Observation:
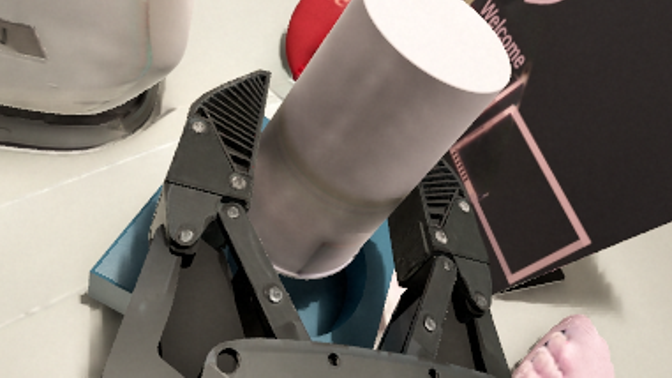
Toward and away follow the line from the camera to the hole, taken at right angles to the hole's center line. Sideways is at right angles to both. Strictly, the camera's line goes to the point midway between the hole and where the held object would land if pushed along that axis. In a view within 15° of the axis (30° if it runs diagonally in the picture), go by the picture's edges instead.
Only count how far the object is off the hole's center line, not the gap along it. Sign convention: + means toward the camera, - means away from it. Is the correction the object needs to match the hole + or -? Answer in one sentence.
The correction is +.
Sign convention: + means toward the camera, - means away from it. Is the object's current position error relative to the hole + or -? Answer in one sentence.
The error is -.
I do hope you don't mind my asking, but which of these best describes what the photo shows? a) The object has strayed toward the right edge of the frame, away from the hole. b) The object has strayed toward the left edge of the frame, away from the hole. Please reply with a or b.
b
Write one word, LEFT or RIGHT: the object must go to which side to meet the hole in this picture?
RIGHT
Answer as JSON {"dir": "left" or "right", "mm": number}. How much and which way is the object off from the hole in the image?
{"dir": "left", "mm": 17.7}
